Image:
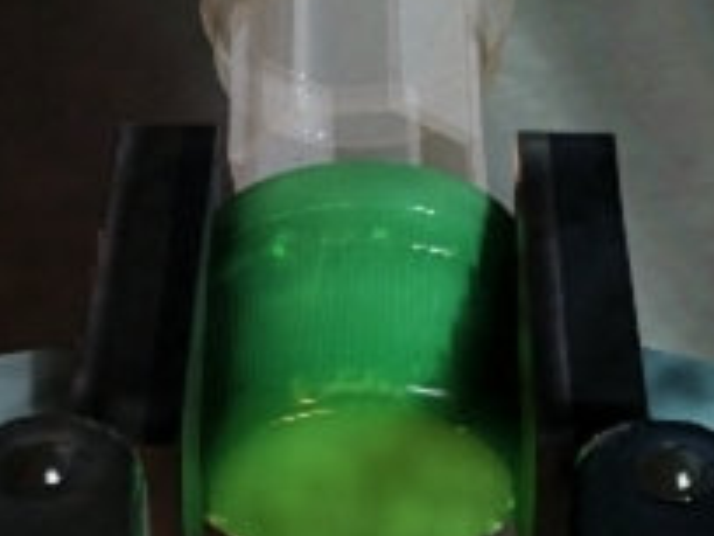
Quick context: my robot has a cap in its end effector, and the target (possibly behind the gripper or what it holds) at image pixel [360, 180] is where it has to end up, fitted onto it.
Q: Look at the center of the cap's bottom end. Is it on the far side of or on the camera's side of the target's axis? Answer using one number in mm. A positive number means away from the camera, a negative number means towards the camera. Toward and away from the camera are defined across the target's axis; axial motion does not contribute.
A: -2.0
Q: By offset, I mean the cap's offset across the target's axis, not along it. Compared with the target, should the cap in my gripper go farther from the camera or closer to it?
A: It should go farther from the camera.
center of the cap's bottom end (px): (361, 258)
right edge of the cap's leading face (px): (529, 256)
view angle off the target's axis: 53.3 degrees
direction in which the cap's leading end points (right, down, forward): [-0.05, -0.75, 0.66]
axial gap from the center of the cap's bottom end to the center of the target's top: 8.8 mm
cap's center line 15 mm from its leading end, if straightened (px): (363, 432)
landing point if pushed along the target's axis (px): (360, 164)
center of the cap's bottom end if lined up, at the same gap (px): (361, 274)
